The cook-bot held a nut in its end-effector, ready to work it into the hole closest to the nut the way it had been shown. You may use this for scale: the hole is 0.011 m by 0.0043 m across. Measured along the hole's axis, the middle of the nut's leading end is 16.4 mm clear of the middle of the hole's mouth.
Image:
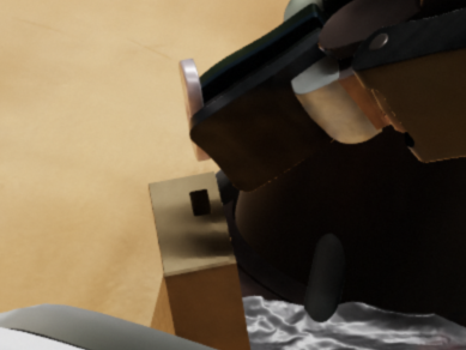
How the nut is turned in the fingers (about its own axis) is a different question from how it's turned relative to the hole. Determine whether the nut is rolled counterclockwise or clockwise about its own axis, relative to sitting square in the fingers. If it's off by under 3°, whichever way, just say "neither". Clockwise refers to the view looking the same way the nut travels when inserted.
Counterclockwise

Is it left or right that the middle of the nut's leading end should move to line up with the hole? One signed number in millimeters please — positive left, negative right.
2

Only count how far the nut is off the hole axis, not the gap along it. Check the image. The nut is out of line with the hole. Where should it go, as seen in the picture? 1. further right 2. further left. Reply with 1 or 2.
2

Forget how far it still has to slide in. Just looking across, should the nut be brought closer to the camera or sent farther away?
farther away

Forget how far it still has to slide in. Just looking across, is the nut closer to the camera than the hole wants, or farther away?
closer

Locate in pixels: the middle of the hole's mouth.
(200, 202)

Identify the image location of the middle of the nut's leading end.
(202, 156)

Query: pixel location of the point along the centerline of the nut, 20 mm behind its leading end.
(190, 79)

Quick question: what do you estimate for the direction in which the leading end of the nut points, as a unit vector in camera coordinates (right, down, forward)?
[0.11, 0.85, 0.51]

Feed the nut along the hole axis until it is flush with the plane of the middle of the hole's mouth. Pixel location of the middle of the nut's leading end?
(212, 217)

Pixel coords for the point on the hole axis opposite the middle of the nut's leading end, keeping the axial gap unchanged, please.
(190, 142)
